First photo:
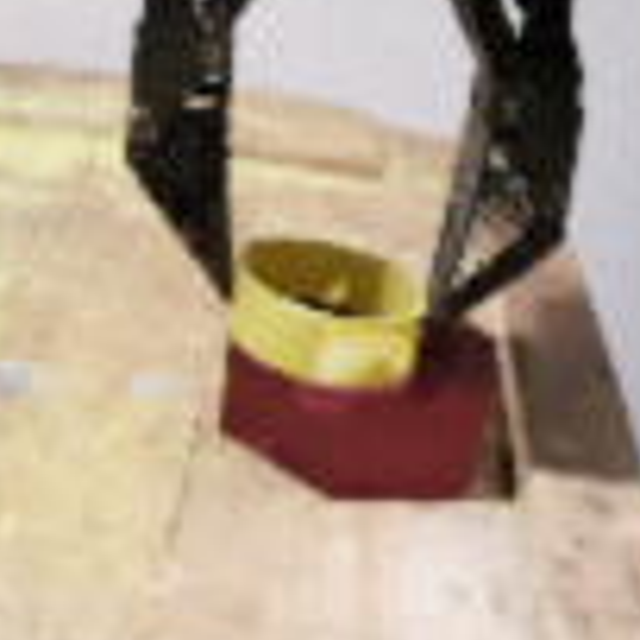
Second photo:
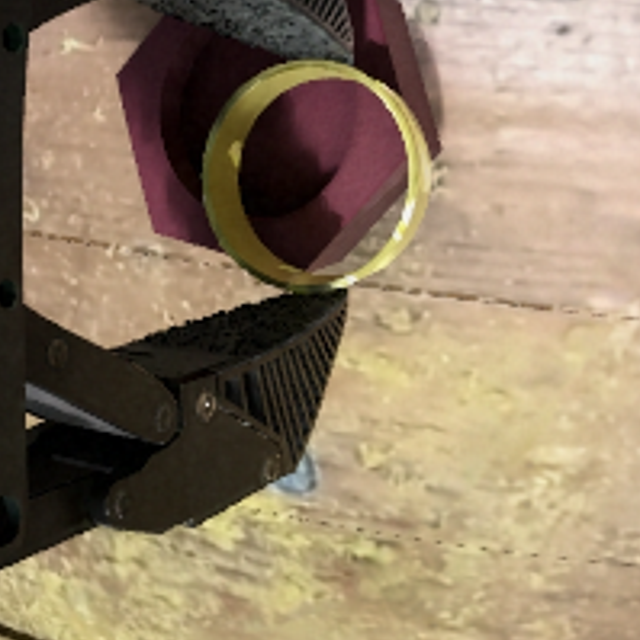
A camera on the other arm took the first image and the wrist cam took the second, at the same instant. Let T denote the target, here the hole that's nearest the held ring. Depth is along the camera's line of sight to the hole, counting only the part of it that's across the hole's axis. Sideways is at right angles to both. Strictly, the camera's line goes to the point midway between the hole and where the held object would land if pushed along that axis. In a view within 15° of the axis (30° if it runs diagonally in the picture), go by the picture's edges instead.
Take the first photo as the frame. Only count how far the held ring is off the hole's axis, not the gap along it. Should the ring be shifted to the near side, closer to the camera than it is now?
No
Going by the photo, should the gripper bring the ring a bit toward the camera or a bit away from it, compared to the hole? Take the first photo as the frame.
A bit away from the camera, 24 mm.
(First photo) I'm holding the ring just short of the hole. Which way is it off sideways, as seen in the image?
Left.
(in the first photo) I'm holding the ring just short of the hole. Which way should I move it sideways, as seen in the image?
Right.
